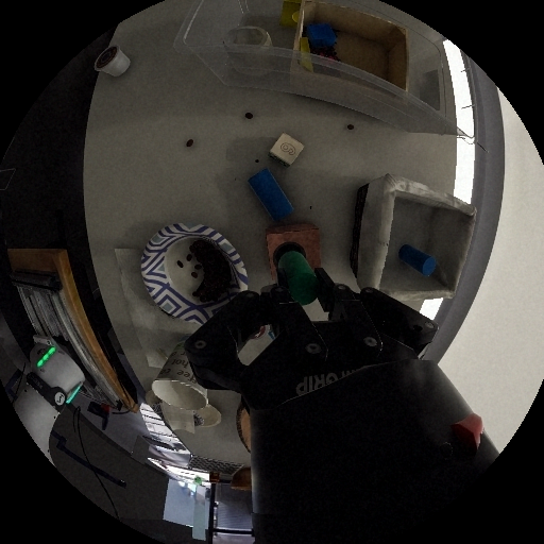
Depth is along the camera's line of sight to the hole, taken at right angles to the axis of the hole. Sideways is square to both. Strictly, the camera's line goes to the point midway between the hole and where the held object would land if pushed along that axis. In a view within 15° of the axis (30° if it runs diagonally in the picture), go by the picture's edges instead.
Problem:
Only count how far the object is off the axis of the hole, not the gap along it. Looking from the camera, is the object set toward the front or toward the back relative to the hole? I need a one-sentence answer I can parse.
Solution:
It is set toward the front.
